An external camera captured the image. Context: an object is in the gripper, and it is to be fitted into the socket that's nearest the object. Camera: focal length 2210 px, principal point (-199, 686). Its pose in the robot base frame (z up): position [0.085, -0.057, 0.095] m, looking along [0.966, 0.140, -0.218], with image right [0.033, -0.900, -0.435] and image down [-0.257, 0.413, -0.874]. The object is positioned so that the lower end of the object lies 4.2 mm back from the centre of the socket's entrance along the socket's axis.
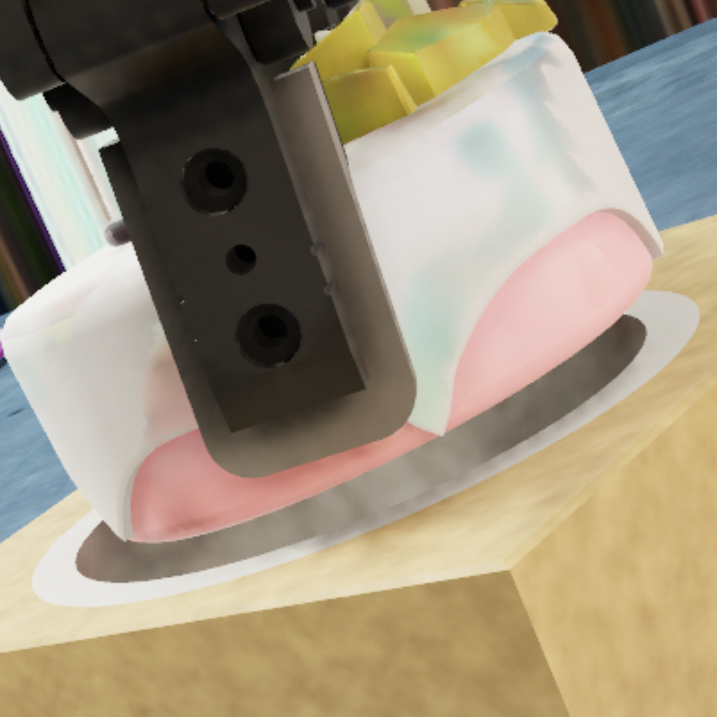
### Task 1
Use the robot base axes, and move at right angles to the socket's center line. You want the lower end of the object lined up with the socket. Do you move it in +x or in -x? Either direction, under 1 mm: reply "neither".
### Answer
+x
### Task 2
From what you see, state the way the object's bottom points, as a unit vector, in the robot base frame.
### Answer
[-0.04, -0.06, -1.00]
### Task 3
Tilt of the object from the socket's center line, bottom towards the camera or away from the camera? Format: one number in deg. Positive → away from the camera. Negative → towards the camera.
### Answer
-2
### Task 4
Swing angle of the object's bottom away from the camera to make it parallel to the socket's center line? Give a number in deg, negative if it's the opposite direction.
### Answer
2
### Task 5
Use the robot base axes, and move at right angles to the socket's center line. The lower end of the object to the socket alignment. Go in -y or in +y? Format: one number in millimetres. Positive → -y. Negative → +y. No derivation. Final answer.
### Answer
-3.9
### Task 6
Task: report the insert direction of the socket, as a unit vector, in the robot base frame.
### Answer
[0.00, 0.00, -1.00]
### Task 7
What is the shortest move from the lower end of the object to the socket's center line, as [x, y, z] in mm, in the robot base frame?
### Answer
[6.8, 3.9, 0.0]
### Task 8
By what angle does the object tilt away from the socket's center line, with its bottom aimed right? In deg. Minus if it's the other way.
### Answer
4
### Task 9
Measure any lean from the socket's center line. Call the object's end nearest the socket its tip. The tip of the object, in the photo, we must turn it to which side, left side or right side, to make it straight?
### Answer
left
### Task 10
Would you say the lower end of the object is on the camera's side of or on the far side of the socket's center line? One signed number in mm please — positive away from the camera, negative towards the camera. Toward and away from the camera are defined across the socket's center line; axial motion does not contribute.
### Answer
-6.2
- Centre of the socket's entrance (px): (347, 444)
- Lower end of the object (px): (376, 406)
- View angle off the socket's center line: 77 deg
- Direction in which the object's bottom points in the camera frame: [0.49, 0.86, 0.17]
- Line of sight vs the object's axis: 80 deg
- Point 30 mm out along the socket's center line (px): (251, 216)
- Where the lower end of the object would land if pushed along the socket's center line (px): (390, 438)
